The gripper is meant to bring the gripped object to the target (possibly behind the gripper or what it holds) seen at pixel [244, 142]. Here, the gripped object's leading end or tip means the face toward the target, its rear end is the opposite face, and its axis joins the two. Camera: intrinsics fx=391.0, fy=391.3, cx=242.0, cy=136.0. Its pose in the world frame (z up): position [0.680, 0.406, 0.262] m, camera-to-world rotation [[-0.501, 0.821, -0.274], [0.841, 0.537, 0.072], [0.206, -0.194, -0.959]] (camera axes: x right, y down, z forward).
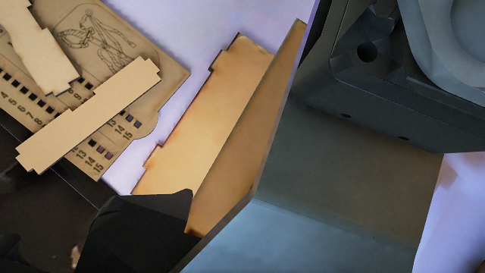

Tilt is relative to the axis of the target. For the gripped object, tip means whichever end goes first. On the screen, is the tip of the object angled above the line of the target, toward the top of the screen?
No

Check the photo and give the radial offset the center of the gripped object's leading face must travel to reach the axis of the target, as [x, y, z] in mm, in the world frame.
[-3.4, 1.0, 0.0]

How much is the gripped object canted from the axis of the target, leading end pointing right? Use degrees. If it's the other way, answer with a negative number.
-1

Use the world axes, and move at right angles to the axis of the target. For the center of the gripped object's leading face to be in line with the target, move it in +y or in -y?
+y

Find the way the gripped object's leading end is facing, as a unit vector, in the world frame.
[0.08, 0.03, -1.00]

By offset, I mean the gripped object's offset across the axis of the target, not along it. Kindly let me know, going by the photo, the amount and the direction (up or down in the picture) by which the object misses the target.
Down, 2.4 mm

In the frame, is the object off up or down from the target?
down

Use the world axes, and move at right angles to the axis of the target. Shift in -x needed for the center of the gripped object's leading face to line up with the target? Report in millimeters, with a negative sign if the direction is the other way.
3.4

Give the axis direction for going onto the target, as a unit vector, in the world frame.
[0.00, 0.00, -1.00]

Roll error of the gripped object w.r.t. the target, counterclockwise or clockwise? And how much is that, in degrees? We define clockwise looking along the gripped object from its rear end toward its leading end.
1 degree counterclockwise

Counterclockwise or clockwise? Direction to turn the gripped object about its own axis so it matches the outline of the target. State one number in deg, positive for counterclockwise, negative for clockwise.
-1

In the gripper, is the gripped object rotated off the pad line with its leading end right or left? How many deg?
Unclear from this view: somewhere between 36 degrees left and 5 degrees right. I'd look again from closer, or from another side.

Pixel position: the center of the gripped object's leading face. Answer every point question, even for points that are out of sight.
(259, 130)

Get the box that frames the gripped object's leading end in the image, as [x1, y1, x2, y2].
[162, 18, 335, 271]

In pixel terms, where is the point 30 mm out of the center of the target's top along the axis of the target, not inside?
(256, 132)

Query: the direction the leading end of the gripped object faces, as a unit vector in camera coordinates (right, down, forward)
[-0.23, 0.28, 0.93]

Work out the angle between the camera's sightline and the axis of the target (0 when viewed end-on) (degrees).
16

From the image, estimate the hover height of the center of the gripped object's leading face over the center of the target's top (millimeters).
47.8

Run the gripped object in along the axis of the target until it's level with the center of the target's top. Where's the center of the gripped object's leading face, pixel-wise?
(240, 146)

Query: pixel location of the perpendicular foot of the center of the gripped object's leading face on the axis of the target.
(264, 125)
